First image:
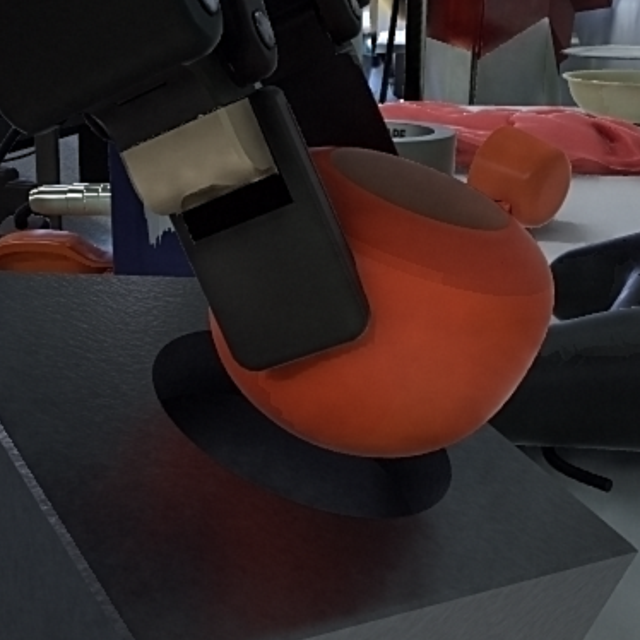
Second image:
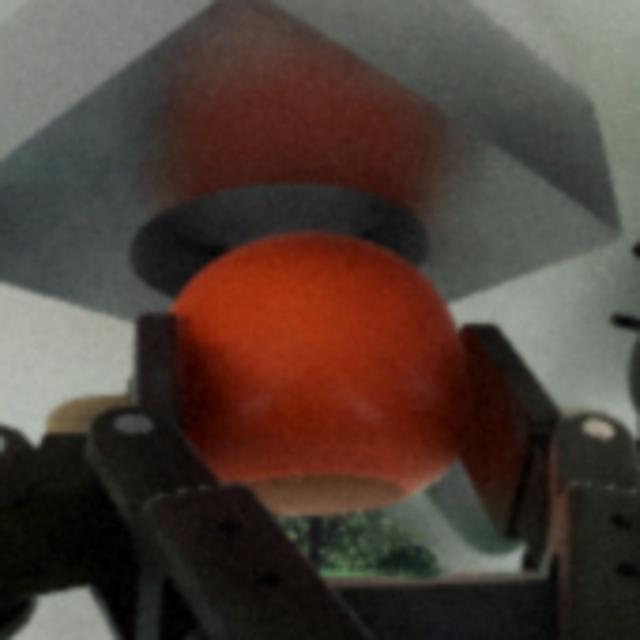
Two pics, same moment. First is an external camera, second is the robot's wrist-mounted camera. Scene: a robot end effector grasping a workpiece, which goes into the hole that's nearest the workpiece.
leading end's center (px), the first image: (326, 405)
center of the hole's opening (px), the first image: (303, 412)
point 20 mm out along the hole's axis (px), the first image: (345, 316)
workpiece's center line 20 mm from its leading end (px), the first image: (365, 310)
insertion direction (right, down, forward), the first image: [-0.33, 0.87, 0.38]
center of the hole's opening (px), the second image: (279, 257)
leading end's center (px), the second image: (305, 268)
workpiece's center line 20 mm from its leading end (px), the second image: (309, 368)
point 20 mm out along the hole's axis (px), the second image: (284, 359)
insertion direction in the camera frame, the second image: [0.02, -0.92, 0.39]
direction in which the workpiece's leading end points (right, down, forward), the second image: [0.04, -0.91, 0.41]
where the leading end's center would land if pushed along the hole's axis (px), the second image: (305, 265)
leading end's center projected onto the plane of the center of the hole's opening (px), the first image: (325, 408)
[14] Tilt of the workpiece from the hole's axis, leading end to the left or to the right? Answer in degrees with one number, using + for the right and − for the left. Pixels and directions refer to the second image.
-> 1
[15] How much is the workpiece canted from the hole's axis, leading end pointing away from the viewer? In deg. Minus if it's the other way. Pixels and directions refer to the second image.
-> 2
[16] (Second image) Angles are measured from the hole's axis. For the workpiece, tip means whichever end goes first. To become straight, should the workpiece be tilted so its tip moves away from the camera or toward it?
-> It should be tilted so its tip moves toward the camera.
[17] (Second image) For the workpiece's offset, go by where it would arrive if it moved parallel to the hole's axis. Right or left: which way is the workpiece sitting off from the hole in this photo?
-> right
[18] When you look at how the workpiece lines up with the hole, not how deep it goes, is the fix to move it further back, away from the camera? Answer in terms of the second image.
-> No
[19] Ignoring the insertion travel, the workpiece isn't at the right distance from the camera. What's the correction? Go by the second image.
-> Bring it closer to the camera.
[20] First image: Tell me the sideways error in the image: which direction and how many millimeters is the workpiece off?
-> Right, 3.3 mm
